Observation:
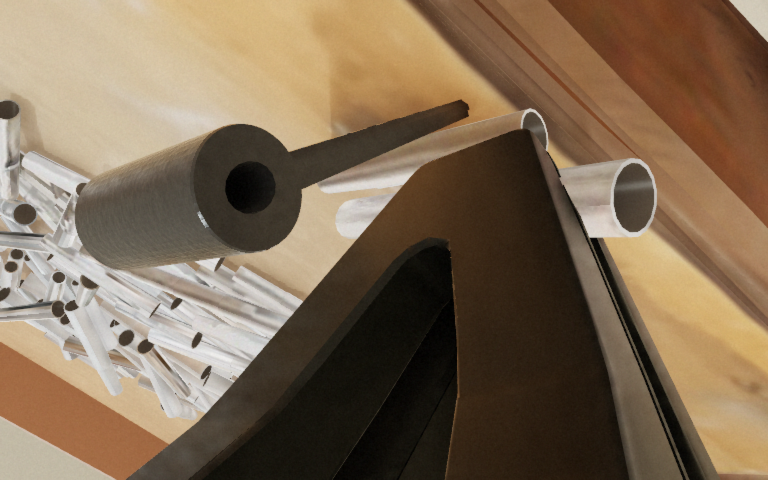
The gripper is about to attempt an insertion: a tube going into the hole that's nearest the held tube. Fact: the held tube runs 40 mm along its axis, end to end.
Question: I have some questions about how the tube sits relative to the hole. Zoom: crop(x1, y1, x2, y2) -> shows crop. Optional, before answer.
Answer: crop(210, 120, 430, 340)
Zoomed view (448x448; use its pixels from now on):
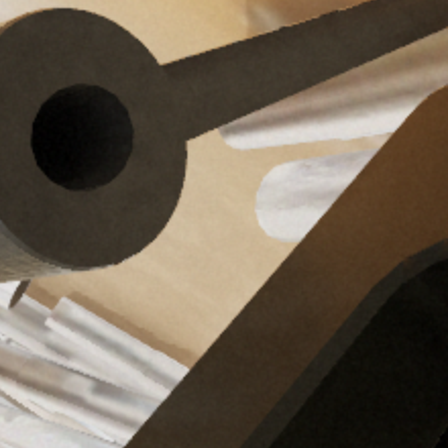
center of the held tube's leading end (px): (291, 201)
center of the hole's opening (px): (83, 137)
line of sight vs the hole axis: 36°
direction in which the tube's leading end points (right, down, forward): [-0.66, 0.03, 0.75]
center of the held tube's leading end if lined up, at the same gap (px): (203, 106)
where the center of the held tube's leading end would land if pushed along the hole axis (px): (169, 222)

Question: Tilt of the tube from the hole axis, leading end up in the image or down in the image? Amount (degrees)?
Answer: up, 3°

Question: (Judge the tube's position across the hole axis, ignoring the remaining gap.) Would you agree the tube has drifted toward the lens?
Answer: No

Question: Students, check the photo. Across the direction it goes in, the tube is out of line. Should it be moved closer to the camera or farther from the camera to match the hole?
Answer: Closer

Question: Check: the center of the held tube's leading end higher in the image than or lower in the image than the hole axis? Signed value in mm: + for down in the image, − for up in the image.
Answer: +7

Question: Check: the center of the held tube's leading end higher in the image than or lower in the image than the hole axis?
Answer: lower

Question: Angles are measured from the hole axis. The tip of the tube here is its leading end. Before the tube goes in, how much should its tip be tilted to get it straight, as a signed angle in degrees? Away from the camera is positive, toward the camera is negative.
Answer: -4°

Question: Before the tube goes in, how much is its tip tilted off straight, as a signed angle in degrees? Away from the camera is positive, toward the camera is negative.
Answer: +4°
